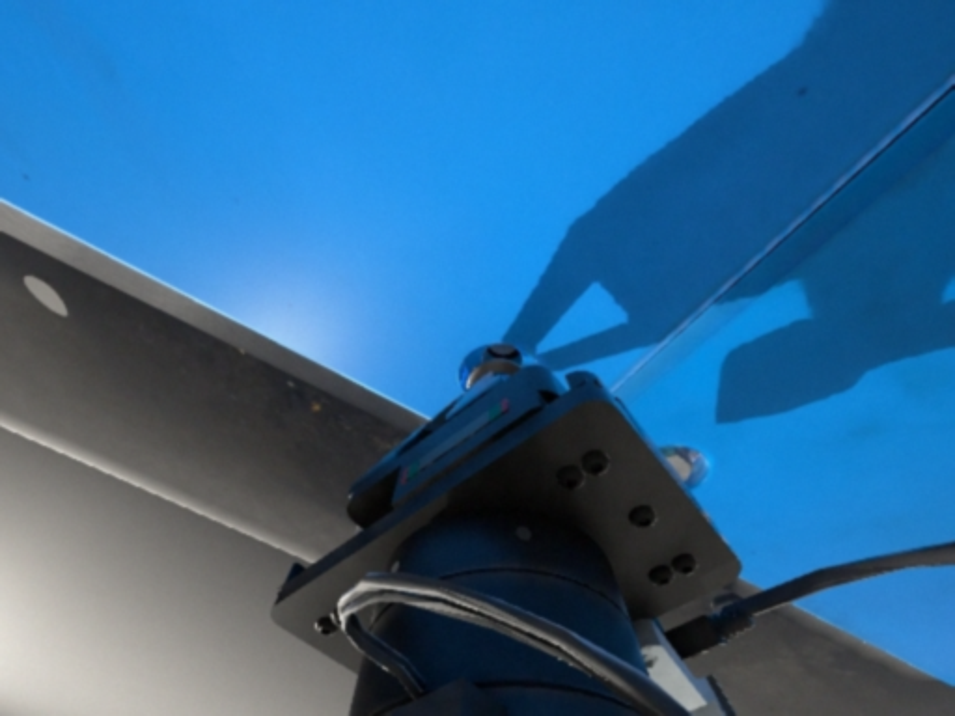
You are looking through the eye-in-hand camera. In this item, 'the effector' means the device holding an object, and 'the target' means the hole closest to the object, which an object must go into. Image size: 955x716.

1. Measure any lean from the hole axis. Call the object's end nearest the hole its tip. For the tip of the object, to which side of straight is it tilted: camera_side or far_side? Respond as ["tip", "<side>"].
["tip", "far_side"]
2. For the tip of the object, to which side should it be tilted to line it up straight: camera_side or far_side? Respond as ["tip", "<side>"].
["tip", "camera_side"]
